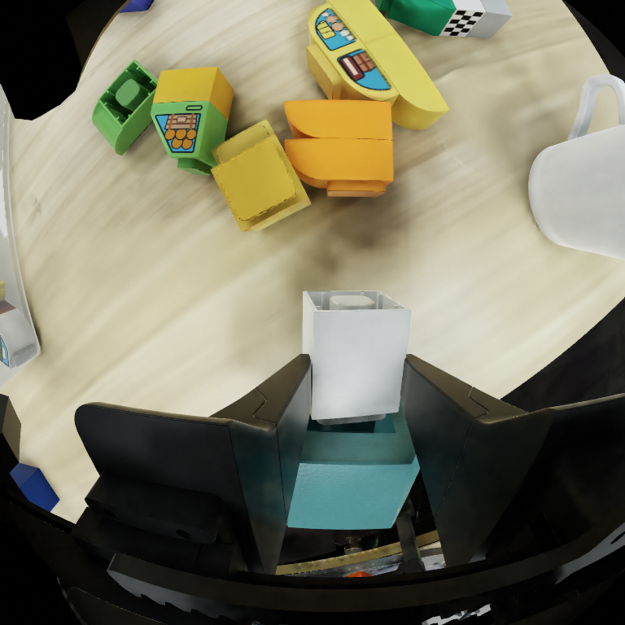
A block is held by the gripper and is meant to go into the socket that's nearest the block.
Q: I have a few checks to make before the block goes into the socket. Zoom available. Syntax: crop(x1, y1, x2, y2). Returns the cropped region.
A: crop(240, 260, 460, 480)
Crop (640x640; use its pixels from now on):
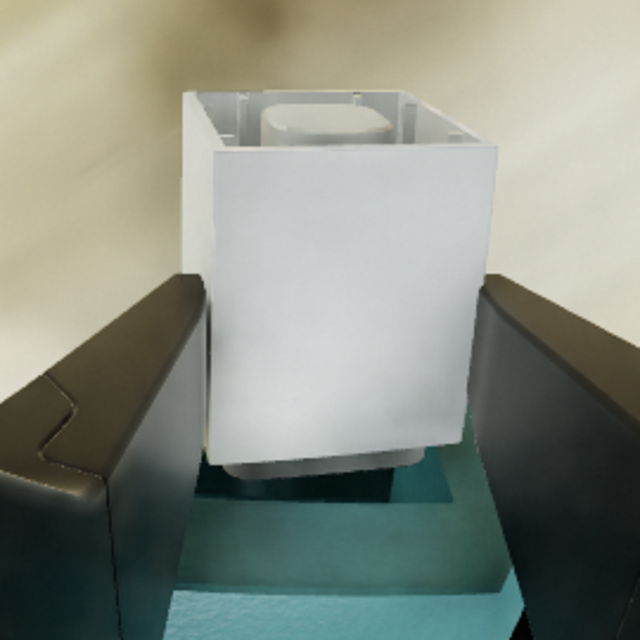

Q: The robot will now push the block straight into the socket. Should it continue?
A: Not yet. Roll the block 9° clockwise, as seen from its rear end. Then push it straight in.

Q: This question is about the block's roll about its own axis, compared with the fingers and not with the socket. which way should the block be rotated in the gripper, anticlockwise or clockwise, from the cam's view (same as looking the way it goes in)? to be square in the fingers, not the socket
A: clockwise

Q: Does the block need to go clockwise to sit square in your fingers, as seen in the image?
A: Yes

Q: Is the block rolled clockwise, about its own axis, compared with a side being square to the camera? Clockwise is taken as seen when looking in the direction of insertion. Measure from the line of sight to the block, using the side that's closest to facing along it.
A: No

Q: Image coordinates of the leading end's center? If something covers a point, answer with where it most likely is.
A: [308, 422]

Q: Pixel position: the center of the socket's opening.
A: [305, 426]

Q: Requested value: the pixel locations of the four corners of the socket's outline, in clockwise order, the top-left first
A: [185, 361], [410, 369], [454, 503], [169, 496]

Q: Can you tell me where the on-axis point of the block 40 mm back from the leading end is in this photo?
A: [325, 139]

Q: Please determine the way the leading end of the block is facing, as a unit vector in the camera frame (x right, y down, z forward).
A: [-0.02, 0.97, 0.26]

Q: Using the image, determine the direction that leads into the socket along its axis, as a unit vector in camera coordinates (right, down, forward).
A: [-0.04, 0.96, 0.27]

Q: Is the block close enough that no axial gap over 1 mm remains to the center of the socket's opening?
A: Yes

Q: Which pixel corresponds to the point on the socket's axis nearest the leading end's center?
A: [306, 421]

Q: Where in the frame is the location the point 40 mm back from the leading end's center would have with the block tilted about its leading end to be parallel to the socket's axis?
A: [334, 140]

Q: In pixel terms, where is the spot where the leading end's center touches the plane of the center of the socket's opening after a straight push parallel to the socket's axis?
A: [307, 427]
